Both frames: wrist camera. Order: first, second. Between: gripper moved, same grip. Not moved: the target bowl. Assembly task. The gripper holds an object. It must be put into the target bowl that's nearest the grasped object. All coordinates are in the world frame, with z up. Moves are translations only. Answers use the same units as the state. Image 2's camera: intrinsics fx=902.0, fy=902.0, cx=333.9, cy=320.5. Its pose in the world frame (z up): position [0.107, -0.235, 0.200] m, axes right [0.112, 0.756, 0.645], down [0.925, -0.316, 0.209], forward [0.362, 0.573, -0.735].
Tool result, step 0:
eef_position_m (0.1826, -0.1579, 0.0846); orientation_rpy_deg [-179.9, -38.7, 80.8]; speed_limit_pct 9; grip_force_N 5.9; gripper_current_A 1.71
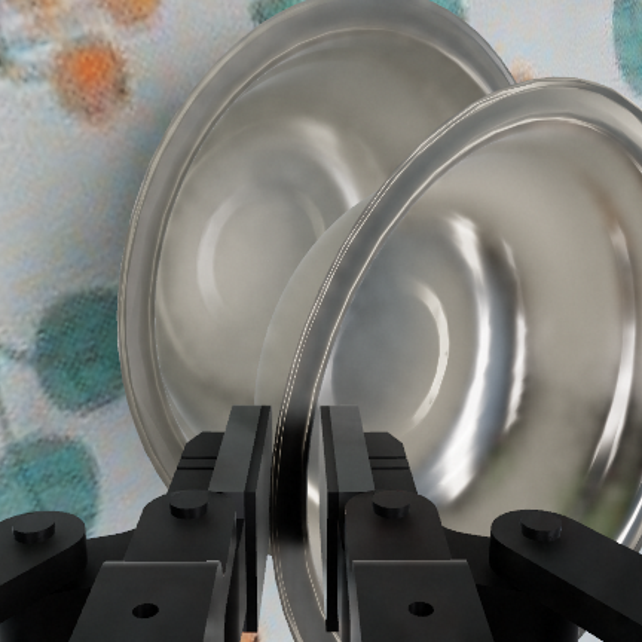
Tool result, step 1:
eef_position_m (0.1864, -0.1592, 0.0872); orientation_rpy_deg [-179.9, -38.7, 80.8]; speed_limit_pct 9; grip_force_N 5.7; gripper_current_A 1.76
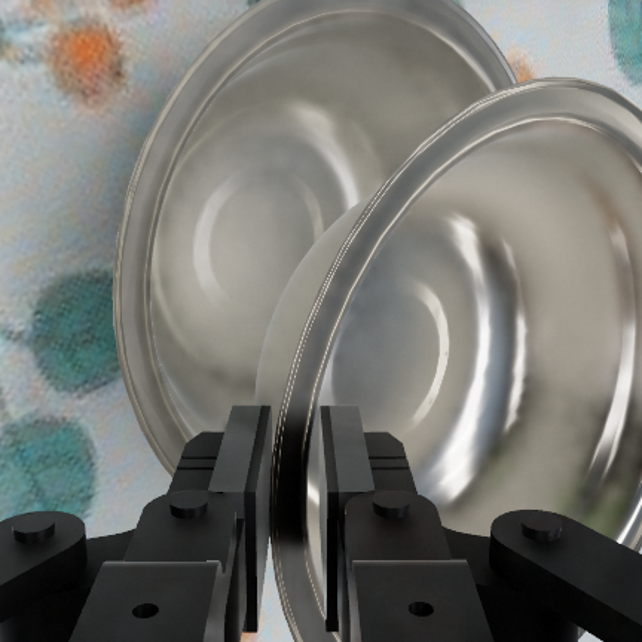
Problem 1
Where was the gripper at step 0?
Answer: (0.1826, -0.1579, 0.0846)
